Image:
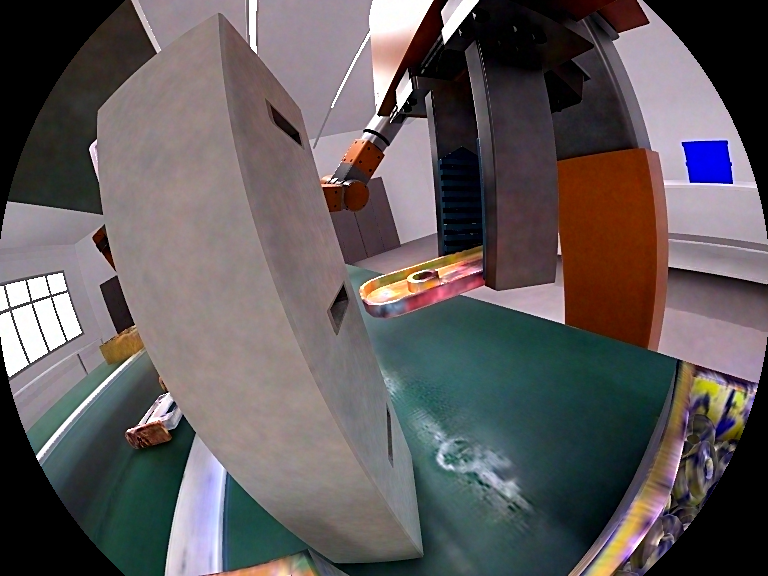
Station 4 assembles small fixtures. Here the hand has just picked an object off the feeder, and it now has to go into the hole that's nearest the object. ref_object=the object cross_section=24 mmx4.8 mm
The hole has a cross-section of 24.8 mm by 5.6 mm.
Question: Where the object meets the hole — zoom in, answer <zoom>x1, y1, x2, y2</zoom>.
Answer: <zoom>310, 170, 550, 410</zoom>
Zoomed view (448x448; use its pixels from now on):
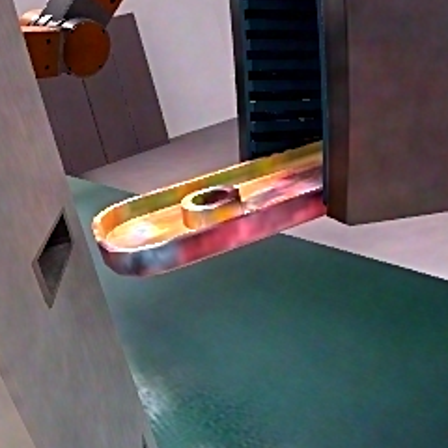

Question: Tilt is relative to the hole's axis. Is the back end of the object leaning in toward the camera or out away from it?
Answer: away

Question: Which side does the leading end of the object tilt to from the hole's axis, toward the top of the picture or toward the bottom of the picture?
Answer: Down

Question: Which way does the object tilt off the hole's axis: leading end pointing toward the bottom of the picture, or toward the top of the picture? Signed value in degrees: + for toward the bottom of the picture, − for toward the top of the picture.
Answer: 3

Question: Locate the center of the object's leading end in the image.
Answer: [99, 247]

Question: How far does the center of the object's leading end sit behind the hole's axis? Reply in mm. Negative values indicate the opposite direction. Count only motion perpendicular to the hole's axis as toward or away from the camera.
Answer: 5.6

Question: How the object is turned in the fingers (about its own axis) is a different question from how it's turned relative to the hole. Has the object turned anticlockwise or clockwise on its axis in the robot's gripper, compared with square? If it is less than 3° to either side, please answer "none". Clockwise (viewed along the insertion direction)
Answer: Anticlockwise

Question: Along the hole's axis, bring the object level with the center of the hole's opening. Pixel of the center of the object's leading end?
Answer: [67, 256]

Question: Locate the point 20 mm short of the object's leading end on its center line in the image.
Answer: [212, 210]

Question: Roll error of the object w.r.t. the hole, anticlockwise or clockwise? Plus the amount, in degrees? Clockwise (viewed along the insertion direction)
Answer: 6° anticlockwise

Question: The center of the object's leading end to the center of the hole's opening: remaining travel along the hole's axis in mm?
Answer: 5.5 mm

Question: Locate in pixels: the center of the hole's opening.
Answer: [57, 250]
